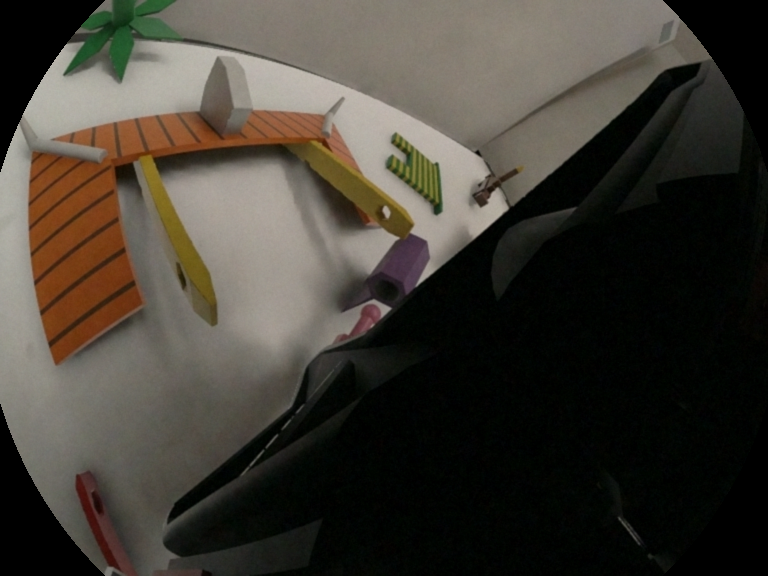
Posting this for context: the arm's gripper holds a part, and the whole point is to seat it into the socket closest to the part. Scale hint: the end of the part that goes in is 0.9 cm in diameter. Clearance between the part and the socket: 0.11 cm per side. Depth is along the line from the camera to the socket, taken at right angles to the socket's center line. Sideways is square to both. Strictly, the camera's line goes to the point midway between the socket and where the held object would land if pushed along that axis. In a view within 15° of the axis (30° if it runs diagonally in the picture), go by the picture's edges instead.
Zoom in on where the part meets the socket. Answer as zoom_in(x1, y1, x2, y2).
zoom_in(340, 250, 440, 350)
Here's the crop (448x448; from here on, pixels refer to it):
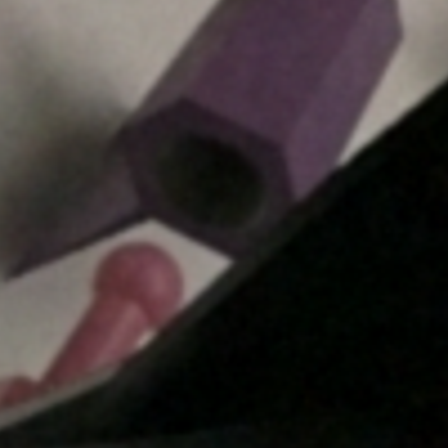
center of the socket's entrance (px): (209, 183)
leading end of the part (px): (158, 253)
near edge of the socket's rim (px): (231, 147)
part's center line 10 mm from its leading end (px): (109, 330)
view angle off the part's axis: 58 deg
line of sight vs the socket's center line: 46 deg
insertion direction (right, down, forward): [0.39, -0.60, 0.69]
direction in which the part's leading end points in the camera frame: [0.44, -0.68, 0.59]
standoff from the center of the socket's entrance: 5 mm
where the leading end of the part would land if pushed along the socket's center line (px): (180, 220)
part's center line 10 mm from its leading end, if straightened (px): (114, 324)
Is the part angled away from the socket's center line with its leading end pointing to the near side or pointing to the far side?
near side
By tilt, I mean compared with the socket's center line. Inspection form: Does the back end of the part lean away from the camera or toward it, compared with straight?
The back end leans 8° away from the camera.
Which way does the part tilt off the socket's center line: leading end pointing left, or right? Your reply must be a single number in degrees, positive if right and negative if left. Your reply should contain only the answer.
0
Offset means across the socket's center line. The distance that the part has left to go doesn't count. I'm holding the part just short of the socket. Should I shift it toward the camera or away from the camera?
I should shift it toward the camera.
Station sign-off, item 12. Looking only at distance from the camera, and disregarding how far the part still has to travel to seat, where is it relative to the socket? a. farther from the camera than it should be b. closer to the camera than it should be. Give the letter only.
a
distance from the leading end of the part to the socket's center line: 7 mm
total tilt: 8 deg
